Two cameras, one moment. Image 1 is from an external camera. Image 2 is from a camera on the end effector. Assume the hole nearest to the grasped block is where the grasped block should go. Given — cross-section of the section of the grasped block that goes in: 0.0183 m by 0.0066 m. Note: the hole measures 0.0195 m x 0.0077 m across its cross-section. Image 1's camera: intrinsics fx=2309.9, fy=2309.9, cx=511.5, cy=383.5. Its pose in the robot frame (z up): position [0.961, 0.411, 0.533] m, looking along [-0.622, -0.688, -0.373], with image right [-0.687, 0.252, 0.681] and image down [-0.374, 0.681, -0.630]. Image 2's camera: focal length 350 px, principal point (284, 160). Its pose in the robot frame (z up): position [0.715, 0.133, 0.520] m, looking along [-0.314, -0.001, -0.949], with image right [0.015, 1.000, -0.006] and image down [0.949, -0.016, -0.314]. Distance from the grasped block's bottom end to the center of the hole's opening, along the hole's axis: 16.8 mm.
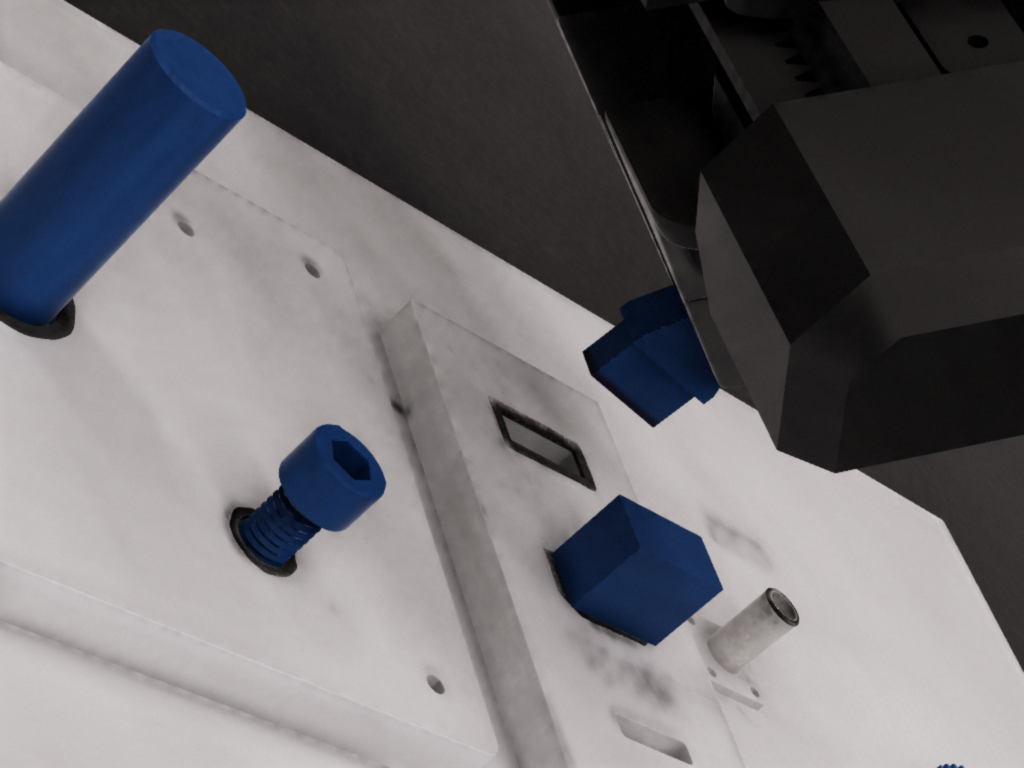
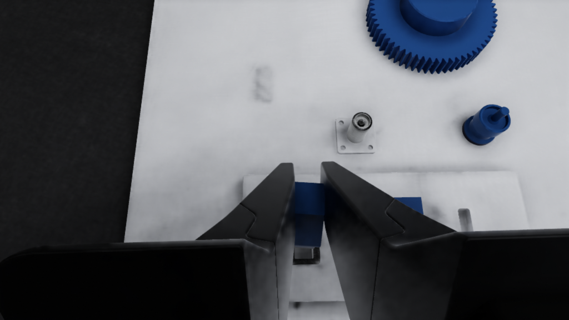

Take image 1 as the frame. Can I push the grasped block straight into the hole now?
Not yet. Swing the grasped block's back end 4.6 degrees up in the image and 5.2 degrees towards the camera, pivoting on its leading end. Turn it 4.9 degrees counterclockwise, as seen from its back end. Move the grasped block 1.6 mm up in the image and 1.4 mm towards the camera. Then slide it straight in.
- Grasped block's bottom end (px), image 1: (618, 390)
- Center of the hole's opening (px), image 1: (543, 444)
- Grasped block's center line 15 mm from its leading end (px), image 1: (685, 339)
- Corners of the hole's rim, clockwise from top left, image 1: (499, 409), (574, 449), (586, 479), (511, 440)
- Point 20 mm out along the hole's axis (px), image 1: (622, 373)
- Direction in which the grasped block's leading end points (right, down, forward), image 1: [-0.76, 0.59, 0.29]
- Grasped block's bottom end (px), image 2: (305, 222)
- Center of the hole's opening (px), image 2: (303, 233)
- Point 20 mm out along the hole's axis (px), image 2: (305, 227)
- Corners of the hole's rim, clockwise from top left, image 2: (293, 209), (311, 209), (313, 258), (294, 259)
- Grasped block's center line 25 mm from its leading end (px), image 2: (308, 199)
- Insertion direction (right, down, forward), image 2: [0.01, 0.31, 0.95]
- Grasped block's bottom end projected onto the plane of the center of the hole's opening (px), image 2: (303, 228)
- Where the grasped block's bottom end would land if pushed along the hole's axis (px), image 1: (551, 449)
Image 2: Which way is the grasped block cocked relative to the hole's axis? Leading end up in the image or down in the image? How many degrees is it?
Down, 6.9 degrees
